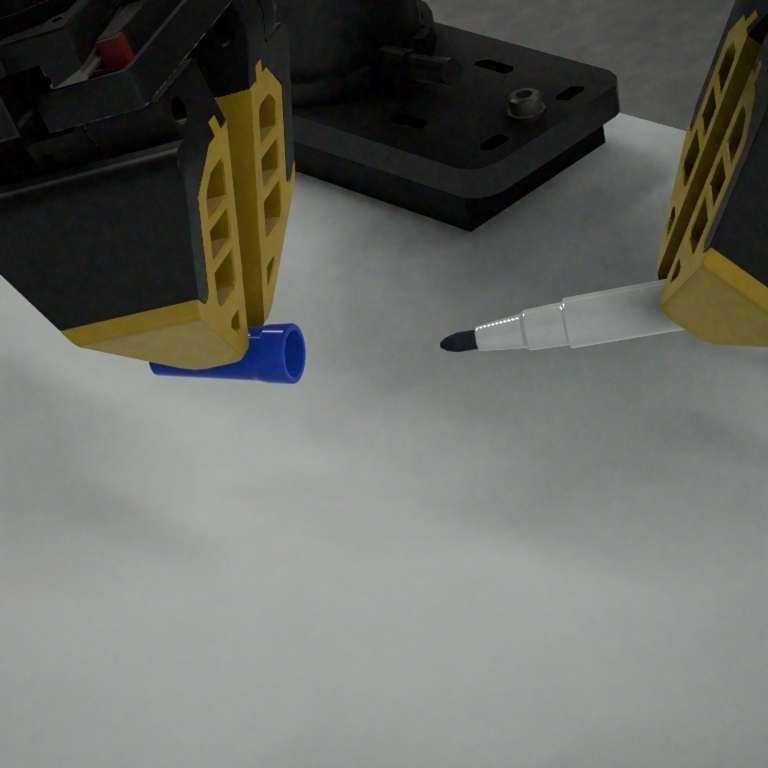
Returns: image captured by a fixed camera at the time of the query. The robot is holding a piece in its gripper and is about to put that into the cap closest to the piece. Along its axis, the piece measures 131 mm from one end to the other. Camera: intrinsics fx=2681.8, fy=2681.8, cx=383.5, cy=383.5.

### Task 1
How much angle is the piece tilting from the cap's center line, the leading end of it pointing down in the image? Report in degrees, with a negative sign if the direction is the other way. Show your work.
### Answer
Leading end at (440, 345)
30 mm back along its center line: (571, 322)
If it were straight, that would be at (567, 344)
The difference has a component of 22.3 px up in the image
At about 4.5 px/mm, that's 22.3 / 4.5 = 5.0 mm
Its rear end leans asin(5.0 / 30) = 10° that way, so its leading end points down in the image
So: 10
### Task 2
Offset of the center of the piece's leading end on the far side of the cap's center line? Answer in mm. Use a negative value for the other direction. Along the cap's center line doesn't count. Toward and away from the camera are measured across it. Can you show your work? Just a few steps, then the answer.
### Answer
Leading end at (440, 345), cap at (294, 353)
Gap along the axis ≈ 33.6 mm
Pushed straight in, it lands at (303, 346)
Its miss has a component of 8.7 px away from the camera
Scale that way ≈ 1.75 px/mm
Offset = 8.7 / 1.75 = 5.0 mm
So: 5.0
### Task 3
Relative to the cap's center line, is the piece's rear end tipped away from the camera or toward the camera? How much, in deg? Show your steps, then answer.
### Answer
If it were straight, the piece would be seen about 69° from end-on
It's seen about 82° from end-on
Its rear end leans 82 - 69 = 13° away from the camera, so its leading end points toward the camera
So: away, 13°
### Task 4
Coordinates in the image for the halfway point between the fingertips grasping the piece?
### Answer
(679, 309)
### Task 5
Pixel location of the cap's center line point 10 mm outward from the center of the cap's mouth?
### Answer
(334, 353)
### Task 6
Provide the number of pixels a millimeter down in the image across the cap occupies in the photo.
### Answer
4.4
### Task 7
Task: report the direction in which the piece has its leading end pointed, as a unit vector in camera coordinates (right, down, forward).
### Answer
[-0.97, 0.17, 0.16]
